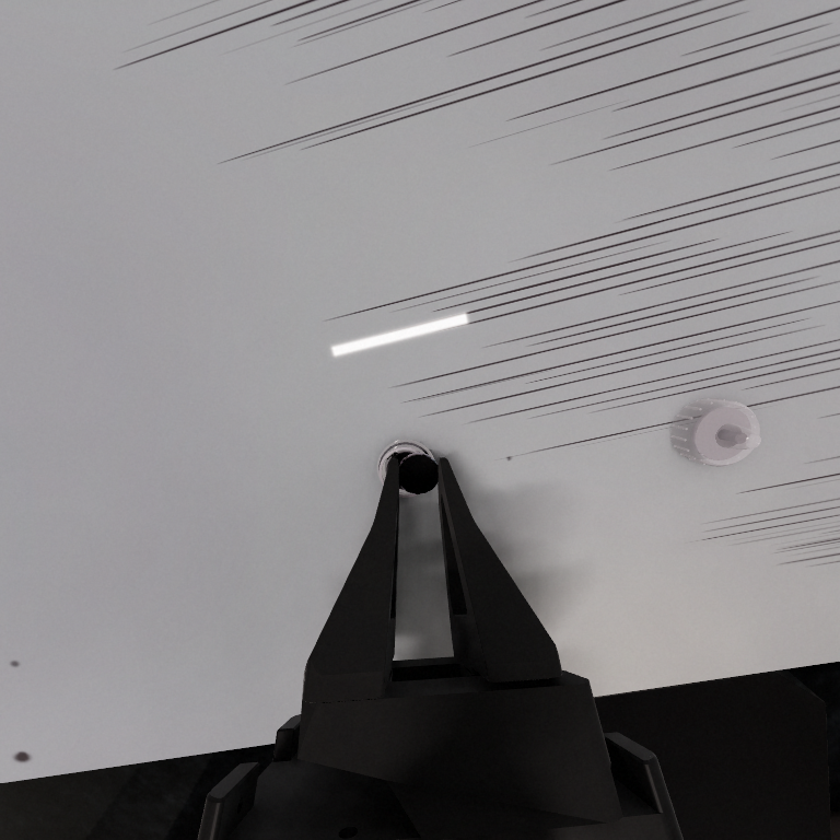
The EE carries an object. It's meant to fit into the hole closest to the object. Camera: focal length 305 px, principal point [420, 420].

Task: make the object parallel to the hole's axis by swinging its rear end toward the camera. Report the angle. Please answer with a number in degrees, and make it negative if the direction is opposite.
0
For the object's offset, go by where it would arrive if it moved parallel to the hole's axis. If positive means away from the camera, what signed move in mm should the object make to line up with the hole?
+3 mm
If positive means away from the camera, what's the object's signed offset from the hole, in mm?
-3 mm
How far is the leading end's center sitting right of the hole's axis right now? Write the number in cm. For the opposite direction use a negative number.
0.6
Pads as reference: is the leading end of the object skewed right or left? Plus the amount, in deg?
Unclear from this view: somewhere between 23 degrees left and 15 degrees right. I'd look again from closer, or from another side.
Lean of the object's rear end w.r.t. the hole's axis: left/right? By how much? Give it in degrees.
right, 6 degrees
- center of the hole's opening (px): [405, 472]
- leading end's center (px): [418, 472]
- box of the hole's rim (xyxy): [382, 450, 427, 494]
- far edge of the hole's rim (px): [400, 494]
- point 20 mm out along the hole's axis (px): [400, 488]
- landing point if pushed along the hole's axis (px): [418, 470]
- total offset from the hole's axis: 0.7 cm
